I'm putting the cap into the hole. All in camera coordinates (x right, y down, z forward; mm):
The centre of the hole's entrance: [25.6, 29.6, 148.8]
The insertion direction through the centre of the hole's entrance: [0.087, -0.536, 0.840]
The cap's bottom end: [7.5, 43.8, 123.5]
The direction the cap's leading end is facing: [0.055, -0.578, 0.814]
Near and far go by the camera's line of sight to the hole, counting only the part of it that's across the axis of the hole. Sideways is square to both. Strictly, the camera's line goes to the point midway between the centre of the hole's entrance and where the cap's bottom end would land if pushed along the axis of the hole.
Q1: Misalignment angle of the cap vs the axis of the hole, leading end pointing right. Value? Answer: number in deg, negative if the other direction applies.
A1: -2
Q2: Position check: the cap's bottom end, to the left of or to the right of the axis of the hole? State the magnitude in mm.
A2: left, 15.4 mm
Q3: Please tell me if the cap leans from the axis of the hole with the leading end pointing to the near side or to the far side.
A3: near side
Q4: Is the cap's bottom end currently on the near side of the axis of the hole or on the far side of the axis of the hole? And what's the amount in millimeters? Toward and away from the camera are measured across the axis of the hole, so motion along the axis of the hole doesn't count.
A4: near side, 2.8 mm
